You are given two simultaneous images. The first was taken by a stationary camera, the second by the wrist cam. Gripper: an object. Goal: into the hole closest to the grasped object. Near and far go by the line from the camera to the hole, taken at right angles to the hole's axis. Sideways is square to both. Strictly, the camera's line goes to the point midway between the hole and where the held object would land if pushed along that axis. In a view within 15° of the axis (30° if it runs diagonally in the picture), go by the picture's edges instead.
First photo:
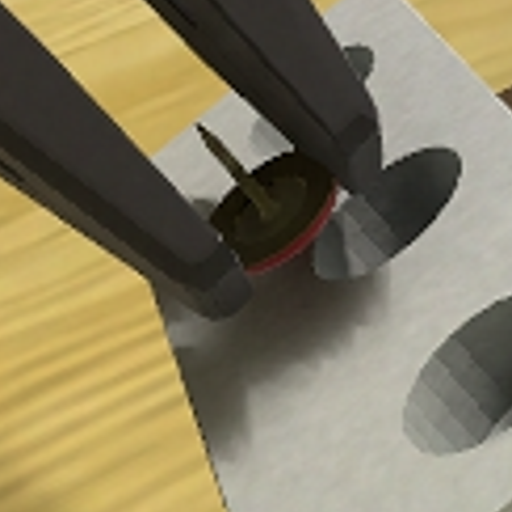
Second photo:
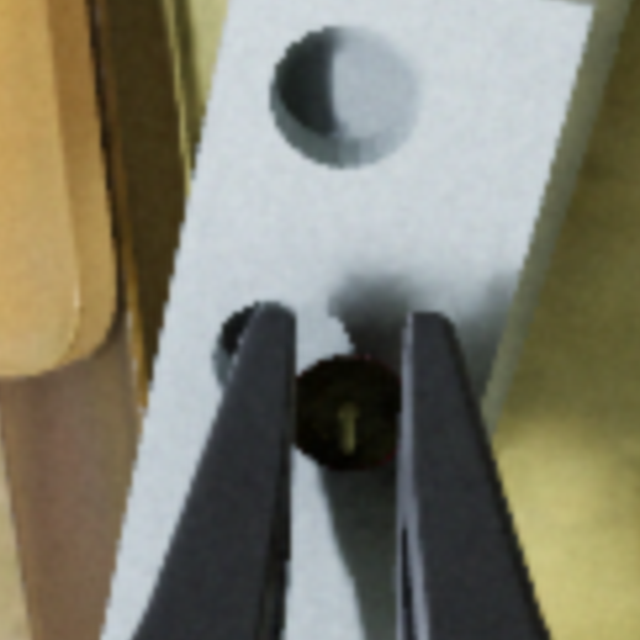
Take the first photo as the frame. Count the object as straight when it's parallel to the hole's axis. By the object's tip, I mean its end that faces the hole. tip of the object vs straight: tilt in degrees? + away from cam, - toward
+8°
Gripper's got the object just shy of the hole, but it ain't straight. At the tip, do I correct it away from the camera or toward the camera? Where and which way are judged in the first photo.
Toward
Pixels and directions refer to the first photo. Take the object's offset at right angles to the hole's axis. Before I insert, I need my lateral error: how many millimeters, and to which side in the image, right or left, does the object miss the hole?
6 mm, left
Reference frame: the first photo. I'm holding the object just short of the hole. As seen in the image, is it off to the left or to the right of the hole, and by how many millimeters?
To the left, 6 mm
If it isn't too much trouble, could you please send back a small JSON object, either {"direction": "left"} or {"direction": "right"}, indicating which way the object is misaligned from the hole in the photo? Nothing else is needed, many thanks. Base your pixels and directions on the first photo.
{"direction": "left"}
